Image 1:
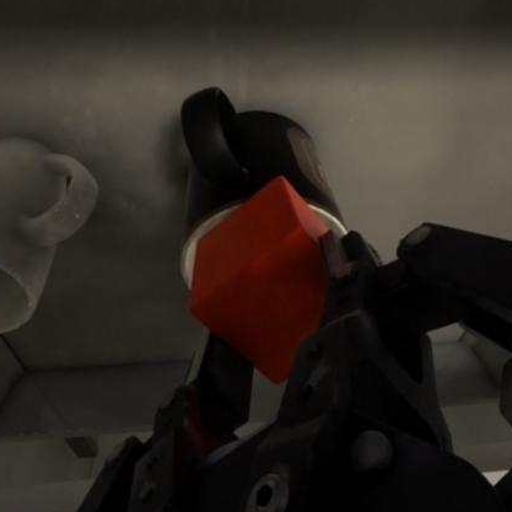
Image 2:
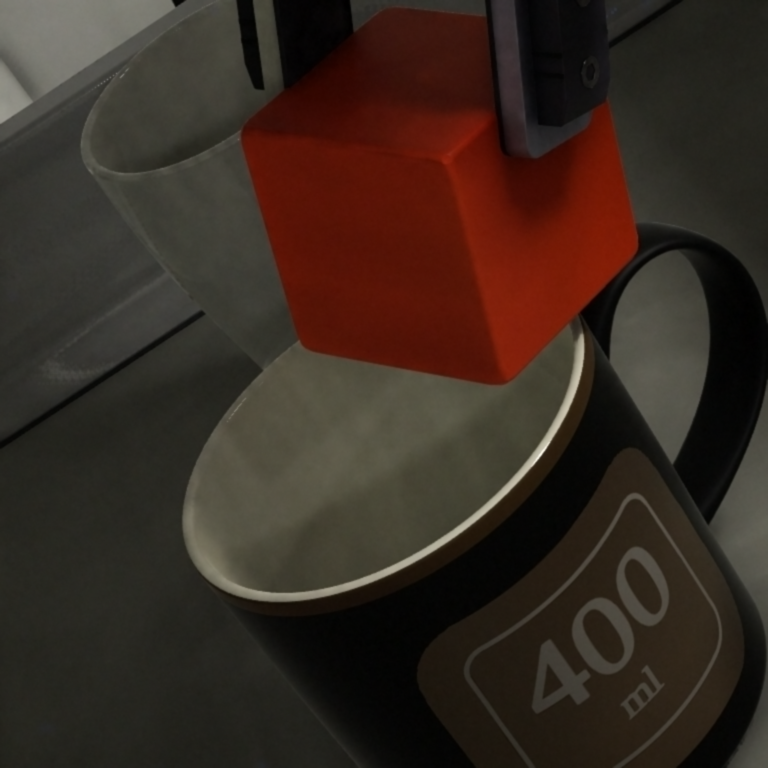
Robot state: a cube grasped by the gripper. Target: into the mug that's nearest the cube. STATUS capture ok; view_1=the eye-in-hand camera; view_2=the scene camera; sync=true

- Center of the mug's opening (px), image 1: (267, 265)
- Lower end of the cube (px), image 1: (272, 244)
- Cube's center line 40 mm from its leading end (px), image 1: (284, 298)
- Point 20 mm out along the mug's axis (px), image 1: (271, 296)
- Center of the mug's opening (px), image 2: (377, 427)
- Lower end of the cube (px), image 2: (471, 301)
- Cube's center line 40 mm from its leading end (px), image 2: (426, 121)
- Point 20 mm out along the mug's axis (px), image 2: (328, 355)
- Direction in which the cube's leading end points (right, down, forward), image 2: [0.22, 0.82, 0.52]
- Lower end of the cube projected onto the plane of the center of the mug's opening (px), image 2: (501, 347)
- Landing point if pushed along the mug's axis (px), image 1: (269, 225)
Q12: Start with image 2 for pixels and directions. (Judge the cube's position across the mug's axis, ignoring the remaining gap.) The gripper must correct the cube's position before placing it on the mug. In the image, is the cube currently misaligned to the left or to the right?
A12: To the right
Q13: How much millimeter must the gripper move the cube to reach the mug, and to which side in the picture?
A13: 28.8 mm to the left
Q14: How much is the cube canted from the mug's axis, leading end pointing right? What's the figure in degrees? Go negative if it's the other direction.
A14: -16
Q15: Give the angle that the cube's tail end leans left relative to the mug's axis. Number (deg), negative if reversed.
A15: -16
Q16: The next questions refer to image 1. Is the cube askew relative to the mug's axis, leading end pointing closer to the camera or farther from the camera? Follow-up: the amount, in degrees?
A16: Farther, 16°
